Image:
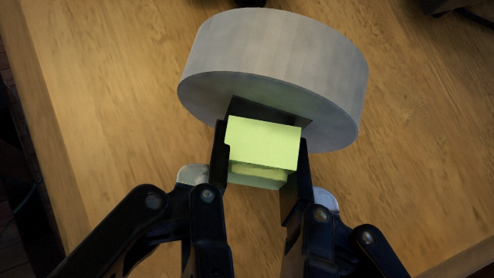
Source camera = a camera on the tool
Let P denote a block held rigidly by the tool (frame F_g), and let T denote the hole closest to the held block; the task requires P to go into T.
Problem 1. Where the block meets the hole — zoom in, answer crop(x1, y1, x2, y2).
crop(180, 20, 360, 200)
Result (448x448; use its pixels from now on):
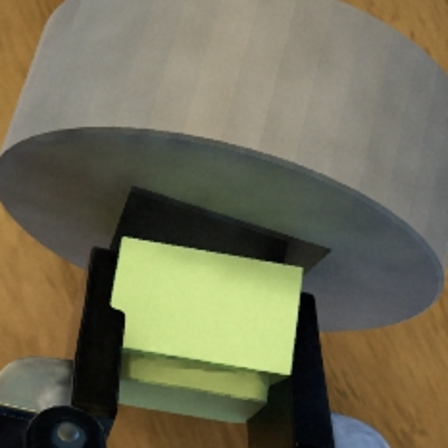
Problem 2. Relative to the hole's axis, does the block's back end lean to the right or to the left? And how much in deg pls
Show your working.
Leading end at (202, 278)
20 mm back along its center line: (187, 382)
If it were straight, that would be at (175, 379)
The difference has a component of 12.0 px to the right
At about 5.51 px/mm, that's 12.0 / 5.51 = 2.2 mm
Its back end leans asin(2.2 / 20) = 6° that way, so its leading end points to the left
Answer: 6° right
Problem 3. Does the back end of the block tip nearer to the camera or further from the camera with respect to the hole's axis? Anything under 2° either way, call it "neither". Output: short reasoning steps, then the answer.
If it were straight, the block would be seen about 71° from end-on
It's seen about 72° from end-on
Its back end leans 72 - 71 = 1° further from the camera, so its leading end points nearer to the camera
Answer: neither
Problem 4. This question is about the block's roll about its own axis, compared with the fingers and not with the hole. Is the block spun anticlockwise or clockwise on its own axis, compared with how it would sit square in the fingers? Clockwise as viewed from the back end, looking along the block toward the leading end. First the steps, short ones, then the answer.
Across its leading end, its midline runs from (119, 264) to (285, 292)
Square in the fingers, that would run from (120, 260) to (282, 295)
So it's rolled about 8° anticlockwise
Answer: Anticlockwise
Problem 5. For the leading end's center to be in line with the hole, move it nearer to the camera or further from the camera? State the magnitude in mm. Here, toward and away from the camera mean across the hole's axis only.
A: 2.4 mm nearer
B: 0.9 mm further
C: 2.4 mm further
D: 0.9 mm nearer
C
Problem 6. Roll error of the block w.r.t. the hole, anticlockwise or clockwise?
Anticlockwise
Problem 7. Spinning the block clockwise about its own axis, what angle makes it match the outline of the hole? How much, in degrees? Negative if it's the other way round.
5
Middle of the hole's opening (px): (210, 250)
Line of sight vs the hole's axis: 69°
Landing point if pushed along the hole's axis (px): (211, 245)
